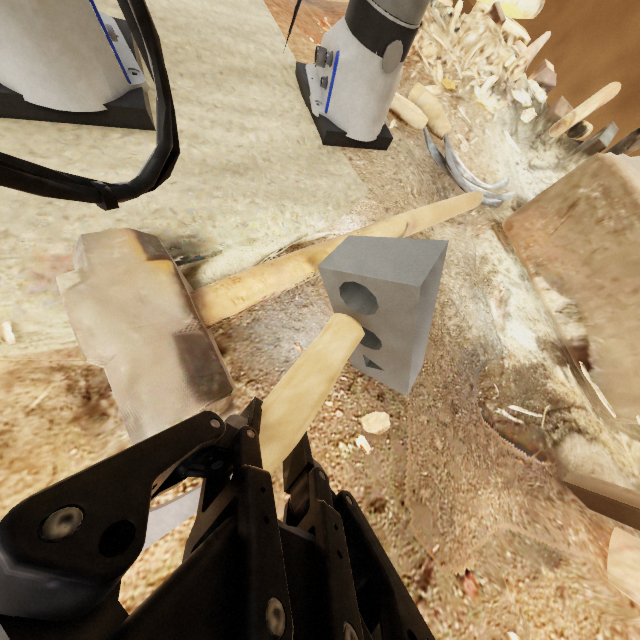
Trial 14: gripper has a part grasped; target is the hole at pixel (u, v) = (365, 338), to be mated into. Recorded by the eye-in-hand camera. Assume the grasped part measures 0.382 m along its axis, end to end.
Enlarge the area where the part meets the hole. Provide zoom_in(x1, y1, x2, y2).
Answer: zoom_in(220, 190, 470, 440)
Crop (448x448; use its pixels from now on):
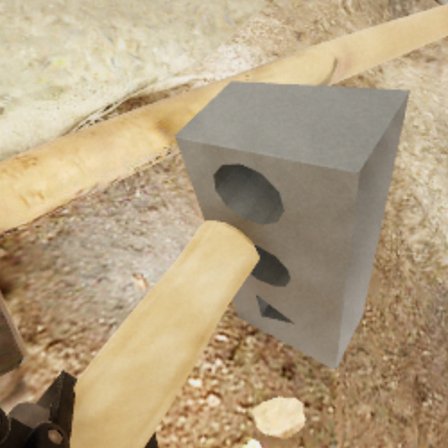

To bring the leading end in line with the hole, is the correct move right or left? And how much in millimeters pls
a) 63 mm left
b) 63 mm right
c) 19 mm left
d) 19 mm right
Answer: d

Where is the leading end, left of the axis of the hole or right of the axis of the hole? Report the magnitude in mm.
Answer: 19 mm left

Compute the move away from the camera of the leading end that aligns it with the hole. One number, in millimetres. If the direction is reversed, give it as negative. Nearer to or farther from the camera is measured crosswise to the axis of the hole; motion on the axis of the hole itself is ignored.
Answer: +23

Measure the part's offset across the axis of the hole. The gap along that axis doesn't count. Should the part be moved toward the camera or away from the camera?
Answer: away from the camera

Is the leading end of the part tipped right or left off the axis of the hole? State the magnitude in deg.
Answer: 2° left

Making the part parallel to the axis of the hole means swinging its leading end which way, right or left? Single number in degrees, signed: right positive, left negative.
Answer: +2

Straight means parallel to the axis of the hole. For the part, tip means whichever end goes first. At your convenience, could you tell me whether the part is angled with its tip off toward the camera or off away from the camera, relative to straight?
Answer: Toward
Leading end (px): [231, 239]
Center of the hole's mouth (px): [261, 265]
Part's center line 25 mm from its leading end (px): [202, 281]
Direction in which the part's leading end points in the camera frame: [0.58, -0.75, 0.32]
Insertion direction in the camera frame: [0.60, -0.70, 0.39]
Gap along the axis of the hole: 10 mm
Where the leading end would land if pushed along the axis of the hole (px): [242, 226]
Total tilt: 5°
